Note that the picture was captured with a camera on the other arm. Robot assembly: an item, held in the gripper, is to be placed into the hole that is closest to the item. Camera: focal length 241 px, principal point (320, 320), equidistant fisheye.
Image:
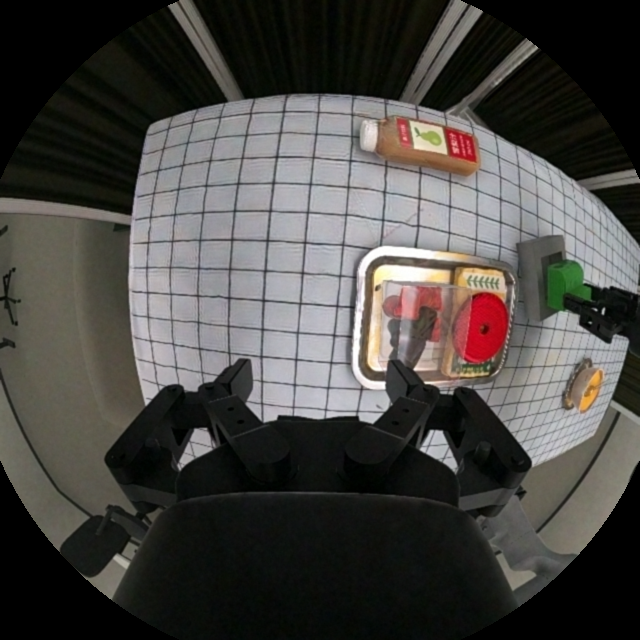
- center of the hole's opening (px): (554, 274)
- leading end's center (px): (557, 281)
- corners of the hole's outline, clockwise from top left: (540, 257), (561, 250), (565, 290), (544, 300)
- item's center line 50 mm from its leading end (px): (581, 289)
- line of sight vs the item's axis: 59 deg
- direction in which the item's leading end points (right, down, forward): [-0.05, -0.33, 0.94]
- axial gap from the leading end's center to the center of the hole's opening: 6.5 mm
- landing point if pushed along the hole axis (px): (554, 281)
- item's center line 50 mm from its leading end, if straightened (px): (581, 285)
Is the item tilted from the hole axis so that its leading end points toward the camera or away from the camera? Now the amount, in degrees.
toward, 3 deg
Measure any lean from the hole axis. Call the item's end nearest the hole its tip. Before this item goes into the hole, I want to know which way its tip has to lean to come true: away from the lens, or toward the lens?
Away from the lens
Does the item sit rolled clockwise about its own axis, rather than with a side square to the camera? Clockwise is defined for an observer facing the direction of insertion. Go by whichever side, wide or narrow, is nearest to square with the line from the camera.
no
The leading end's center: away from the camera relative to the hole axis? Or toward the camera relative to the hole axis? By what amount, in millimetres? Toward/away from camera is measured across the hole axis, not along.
Unclear from this view: somewhere between 3.0 mm toward and 10.0 mm away. A closer look or another angle would help.
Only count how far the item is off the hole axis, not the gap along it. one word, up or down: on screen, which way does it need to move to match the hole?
up
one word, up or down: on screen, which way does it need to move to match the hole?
up
